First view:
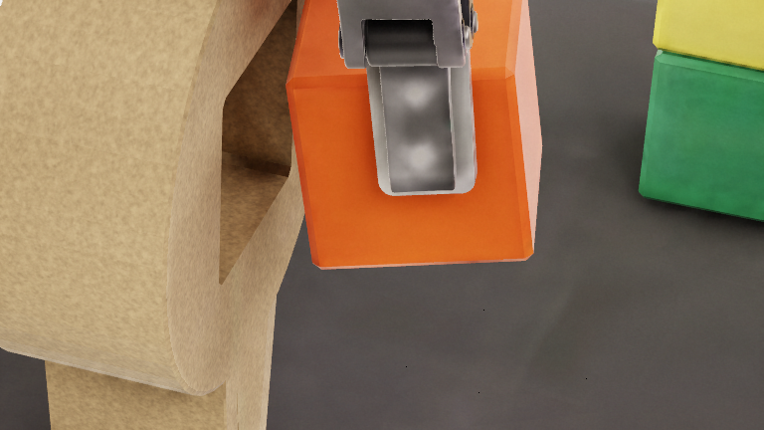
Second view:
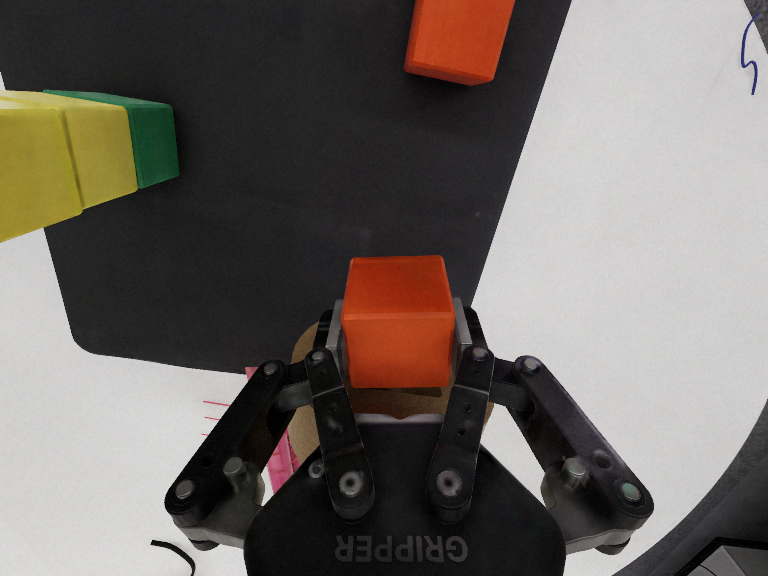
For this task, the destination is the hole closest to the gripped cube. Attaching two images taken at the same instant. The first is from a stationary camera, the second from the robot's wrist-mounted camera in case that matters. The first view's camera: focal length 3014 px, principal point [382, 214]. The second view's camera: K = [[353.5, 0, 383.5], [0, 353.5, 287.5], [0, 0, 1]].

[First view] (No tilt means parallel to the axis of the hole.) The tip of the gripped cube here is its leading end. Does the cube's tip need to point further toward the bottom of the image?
No

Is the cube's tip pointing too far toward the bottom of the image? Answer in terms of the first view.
Yes

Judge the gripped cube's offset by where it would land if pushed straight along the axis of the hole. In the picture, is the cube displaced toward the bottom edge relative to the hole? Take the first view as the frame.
No

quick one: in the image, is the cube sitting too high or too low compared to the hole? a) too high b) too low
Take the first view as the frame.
a

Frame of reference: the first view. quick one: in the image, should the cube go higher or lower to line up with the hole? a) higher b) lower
b

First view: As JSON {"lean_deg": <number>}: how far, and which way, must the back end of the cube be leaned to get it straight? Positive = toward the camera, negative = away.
{"lean_deg": 5}

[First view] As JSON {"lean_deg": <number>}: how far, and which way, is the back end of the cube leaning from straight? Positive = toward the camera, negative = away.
{"lean_deg": -5}

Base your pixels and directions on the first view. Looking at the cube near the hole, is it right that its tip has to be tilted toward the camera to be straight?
No

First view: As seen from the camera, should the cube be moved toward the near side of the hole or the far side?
far
